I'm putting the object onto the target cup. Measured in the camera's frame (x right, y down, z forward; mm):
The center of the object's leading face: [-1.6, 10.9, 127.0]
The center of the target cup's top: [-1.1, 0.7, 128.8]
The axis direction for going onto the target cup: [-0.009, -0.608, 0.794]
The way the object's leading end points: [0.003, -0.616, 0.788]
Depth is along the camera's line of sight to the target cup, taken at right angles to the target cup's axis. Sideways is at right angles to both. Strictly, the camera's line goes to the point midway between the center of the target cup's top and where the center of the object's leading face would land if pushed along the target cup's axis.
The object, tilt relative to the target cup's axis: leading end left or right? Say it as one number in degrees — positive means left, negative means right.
-1
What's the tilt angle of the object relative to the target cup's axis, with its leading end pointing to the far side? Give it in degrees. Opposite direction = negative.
-1
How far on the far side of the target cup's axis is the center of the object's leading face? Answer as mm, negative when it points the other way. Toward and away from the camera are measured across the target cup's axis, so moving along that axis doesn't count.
7.0
